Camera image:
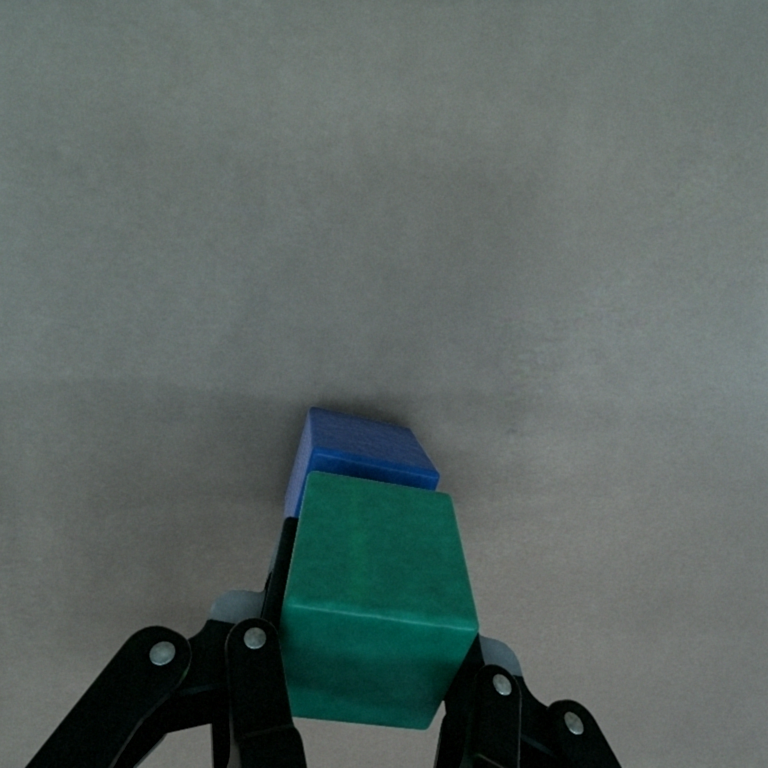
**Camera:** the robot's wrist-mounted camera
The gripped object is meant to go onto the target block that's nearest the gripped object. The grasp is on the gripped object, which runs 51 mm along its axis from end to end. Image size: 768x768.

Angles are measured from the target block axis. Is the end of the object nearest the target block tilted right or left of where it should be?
right
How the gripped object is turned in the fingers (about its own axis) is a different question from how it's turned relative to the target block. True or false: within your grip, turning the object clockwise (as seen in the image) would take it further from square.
False
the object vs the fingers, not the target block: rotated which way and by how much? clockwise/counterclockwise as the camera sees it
counterclockwise, 6°
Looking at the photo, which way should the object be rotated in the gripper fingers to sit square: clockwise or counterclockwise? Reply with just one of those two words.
clockwise
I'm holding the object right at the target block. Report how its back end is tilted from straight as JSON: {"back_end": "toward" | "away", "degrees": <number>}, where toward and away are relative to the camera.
{"back_end": "away", "degrees": 11}
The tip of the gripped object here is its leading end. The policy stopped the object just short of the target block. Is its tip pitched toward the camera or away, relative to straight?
Its tip is pitched toward the camera.
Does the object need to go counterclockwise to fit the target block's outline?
No
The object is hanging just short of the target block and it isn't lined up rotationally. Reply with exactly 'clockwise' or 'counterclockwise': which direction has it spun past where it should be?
counterclockwise
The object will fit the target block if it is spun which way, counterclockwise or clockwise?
clockwise
